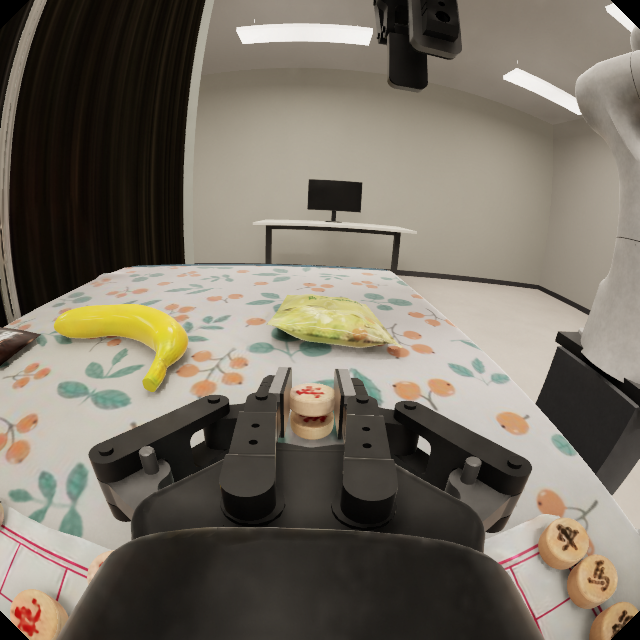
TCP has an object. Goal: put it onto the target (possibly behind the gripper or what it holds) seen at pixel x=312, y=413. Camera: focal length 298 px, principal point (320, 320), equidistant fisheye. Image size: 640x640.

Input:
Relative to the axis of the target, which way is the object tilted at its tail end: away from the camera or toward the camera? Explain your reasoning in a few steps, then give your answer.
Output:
If it were straight, the object would be seen about 52° from end-on
It's seen about 64° from end-on
Its tail end leans 64 - 52 = 12° away from the camera, so its bottom points toward the camera
Answer: Away

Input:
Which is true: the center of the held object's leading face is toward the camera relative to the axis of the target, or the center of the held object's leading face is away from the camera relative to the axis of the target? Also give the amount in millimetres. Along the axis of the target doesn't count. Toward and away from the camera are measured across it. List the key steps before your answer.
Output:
Bottom at (312, 407), target at (312, 413)
Gap along the axis ≈ 8.8 mm
Pushed straight on, it lands at (311, 419)
Its miss has a component of 5.6 px toward the camera
Scale that way ≈ 1.13 px/mm
Offset = 5.6 / 1.13 = 5.0 mm
Answer: Toward, 5.0 mm

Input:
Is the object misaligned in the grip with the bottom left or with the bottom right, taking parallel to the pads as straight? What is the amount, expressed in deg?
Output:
0°
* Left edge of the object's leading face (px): (289, 406)
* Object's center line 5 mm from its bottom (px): (312, 398)
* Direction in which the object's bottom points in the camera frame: [-0.03, 0.99, 0.16]
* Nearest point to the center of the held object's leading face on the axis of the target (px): (312, 401)
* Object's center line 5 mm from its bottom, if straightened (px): (312, 399)
